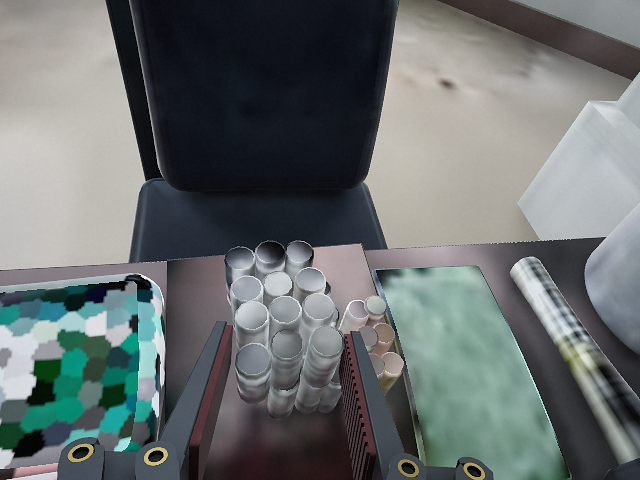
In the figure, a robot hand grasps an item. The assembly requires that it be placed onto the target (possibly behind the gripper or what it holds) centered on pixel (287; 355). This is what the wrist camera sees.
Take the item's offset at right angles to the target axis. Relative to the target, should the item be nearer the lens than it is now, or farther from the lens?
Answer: Farther
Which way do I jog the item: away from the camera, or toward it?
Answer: away
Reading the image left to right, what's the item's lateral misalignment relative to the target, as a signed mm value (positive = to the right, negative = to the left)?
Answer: -7.7 mm
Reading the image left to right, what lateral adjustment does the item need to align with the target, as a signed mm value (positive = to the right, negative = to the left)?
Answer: +7.7 mm
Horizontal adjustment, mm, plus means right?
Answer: 7.7 mm
